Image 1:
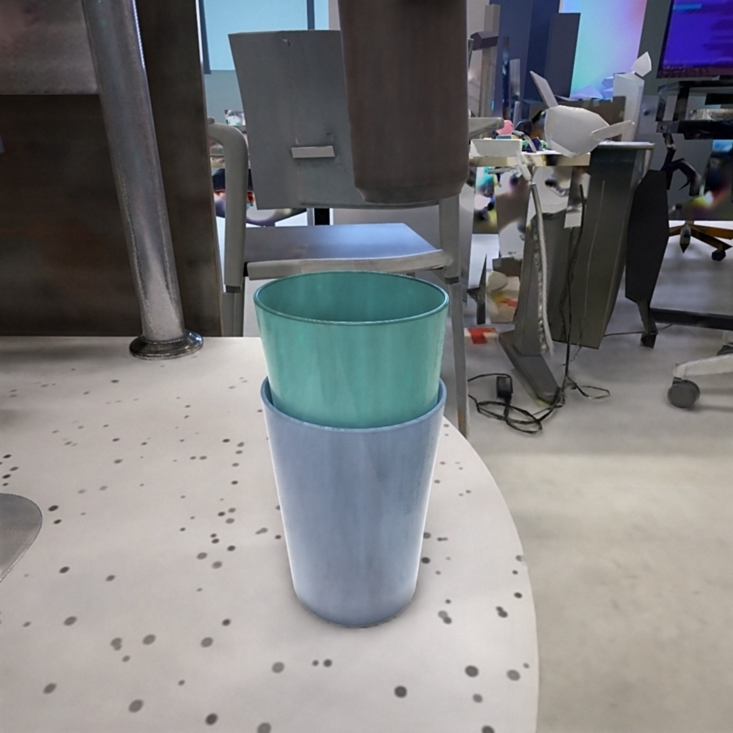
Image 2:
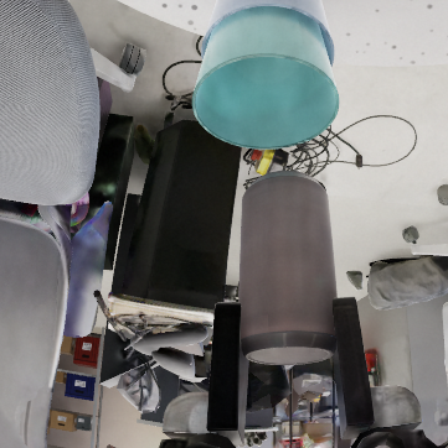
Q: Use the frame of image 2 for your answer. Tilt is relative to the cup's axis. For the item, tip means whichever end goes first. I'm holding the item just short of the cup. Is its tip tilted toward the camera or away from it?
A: Away from the camera.
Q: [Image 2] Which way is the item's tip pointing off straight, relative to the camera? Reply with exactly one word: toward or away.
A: away
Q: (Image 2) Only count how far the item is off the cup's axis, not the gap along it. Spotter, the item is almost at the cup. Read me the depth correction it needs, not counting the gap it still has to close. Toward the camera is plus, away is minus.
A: +16.5 mm
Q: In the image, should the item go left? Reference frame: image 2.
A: Yes
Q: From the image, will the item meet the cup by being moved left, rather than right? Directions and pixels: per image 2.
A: Yes
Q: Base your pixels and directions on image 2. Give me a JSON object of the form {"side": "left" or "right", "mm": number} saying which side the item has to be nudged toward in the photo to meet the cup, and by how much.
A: {"side": "left", "mm": 6.0}
